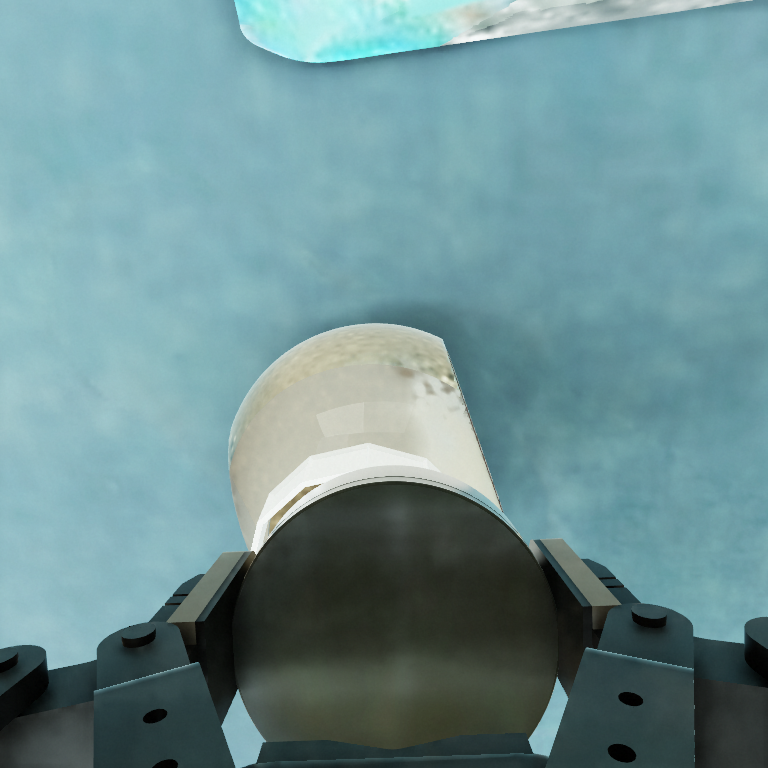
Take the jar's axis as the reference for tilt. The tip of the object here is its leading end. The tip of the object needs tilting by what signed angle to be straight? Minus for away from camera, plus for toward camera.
+16°
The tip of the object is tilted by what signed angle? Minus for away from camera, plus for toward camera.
-16°
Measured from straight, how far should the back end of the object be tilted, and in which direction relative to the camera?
16°, away from the camera
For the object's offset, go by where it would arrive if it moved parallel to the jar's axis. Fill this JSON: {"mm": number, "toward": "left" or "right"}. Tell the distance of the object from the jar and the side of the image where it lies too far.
{"mm": 7.1, "toward": "right"}
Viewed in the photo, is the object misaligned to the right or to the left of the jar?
Right
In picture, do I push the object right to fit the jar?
No
